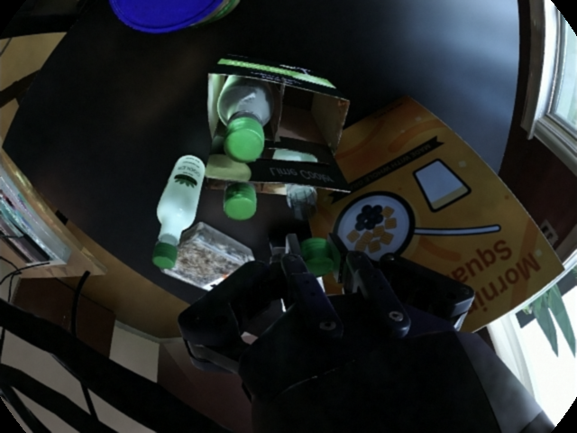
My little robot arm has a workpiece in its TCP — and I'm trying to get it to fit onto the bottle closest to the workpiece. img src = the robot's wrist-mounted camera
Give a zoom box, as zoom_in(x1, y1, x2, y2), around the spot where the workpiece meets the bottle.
zoom_in(260, 190, 360, 290)
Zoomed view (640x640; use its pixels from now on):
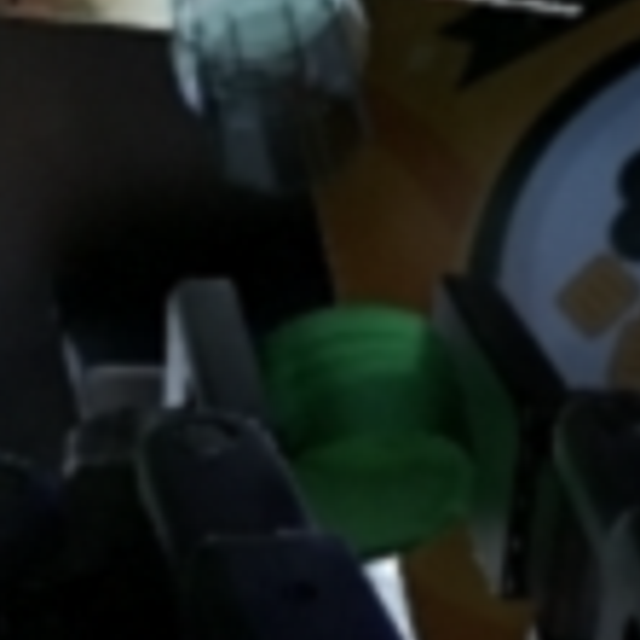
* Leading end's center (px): (342, 377)
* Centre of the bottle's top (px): (290, 137)
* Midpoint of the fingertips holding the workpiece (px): (334, 358)
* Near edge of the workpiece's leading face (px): (325, 303)
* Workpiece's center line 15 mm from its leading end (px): (363, 485)
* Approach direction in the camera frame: [-0.12, -0.72, 0.68]
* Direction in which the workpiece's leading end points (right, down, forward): [-0.08, -0.67, 0.74]
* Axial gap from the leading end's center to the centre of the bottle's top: 31 mm
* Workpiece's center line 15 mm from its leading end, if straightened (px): (367, 491)
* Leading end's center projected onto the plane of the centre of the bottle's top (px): (297, 175)
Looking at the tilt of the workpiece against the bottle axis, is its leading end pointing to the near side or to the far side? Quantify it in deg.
Far side, 5 degrees
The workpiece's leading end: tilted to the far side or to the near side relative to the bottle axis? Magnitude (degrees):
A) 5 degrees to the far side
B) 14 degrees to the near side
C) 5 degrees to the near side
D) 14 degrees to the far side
A
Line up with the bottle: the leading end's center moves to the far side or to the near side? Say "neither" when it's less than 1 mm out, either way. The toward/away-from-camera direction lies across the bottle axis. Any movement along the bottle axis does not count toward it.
Near side
